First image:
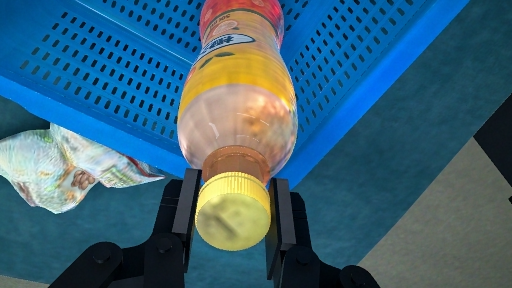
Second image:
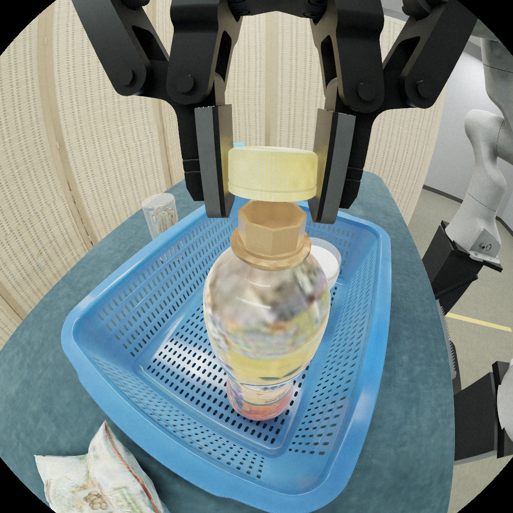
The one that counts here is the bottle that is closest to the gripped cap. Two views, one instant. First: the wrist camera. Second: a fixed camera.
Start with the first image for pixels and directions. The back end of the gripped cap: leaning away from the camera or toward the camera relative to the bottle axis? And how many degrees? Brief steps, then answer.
Leading end at [233, 202]
10 mm back along its center line: [233, 217]
If it were straight, that would be at [233, 220]
The difference has a component of 2.7 px toward the camera
At about 1.74 px/mm, that's 2.7 / 1.74 = 1.6 mm
Its back end leans asin(1.6 / 10) = 9° that way, so its leading end points away from the camera
So: Toward, 9 deg

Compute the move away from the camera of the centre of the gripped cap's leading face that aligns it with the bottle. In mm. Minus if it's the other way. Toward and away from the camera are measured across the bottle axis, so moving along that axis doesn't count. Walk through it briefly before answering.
The first image: leading end at [233, 202], bottle at [235, 192]
The second image: leading end at [272, 189], bottle at [272, 212]
Let g be the gap along the axis, d the offset away from the first image's camera, and s the offset to the right in the first image
s ≈ -0.5 mm
In the first image it looks 4.2 mm out along the axis: 0.69 g + 0.73 d = 4.2
In the second image it looks 8.0 mm out along the axis: 0.88 g - 0.47 d + 0.07 s = 8.0
Solving: g = 8.1 mm, d = -1.9 mm
So: +1.9
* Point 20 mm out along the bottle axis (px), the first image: [234, 226]
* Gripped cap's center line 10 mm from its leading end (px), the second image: [273, 161]
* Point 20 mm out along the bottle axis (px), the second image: [276, 158]
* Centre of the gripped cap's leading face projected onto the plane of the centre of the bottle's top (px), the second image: [270, 209]
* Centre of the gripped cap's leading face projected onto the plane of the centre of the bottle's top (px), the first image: [234, 189]
